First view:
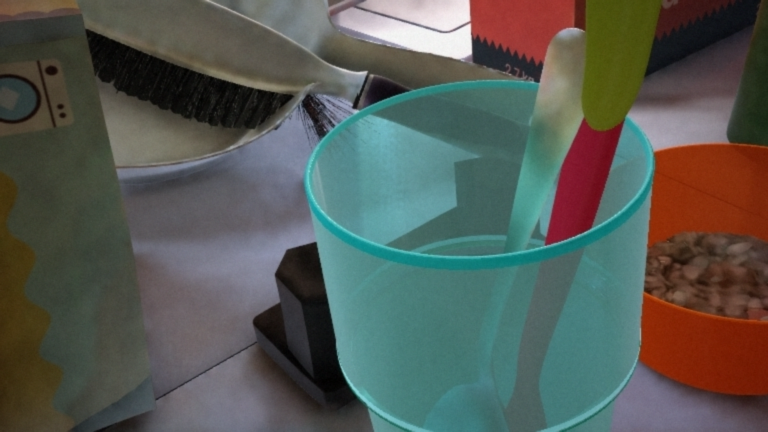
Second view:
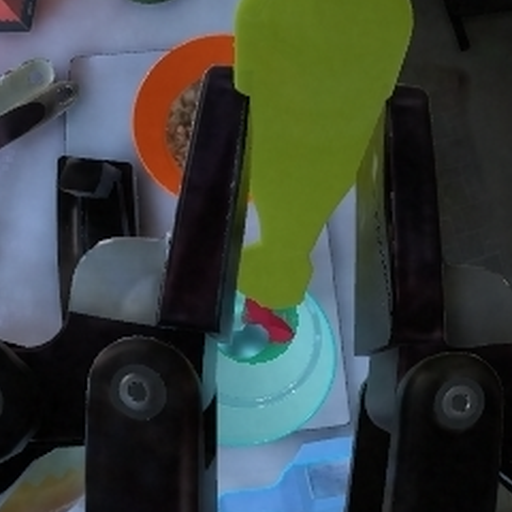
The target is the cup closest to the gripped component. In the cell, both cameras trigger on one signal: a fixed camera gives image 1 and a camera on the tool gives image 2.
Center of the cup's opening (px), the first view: [475, 156]
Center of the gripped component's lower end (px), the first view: [594, 129]
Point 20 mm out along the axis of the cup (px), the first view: [470, 83]
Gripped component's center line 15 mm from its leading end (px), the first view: [612, 70]
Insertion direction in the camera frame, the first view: [0.10, 0.83, 0.55]
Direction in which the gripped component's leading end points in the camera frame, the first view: [-0.18, 0.88, 0.45]
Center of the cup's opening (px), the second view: [235, 356]
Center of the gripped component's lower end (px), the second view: [276, 308]
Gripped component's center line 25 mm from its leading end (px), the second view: [279, 295]
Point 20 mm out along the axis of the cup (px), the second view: [231, 366]
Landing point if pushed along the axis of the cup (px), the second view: [276, 307]
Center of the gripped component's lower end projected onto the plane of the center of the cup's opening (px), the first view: [593, 151]
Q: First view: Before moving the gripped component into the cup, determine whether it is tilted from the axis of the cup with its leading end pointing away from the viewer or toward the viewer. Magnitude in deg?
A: 9° toward
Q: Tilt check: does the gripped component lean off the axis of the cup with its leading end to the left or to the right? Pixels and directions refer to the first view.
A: Left
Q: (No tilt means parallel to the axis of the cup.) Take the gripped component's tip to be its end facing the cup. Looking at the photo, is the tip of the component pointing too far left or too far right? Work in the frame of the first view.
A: It's pointing too far left.
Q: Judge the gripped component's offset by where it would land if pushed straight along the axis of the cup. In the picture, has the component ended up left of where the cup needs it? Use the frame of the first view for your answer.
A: No
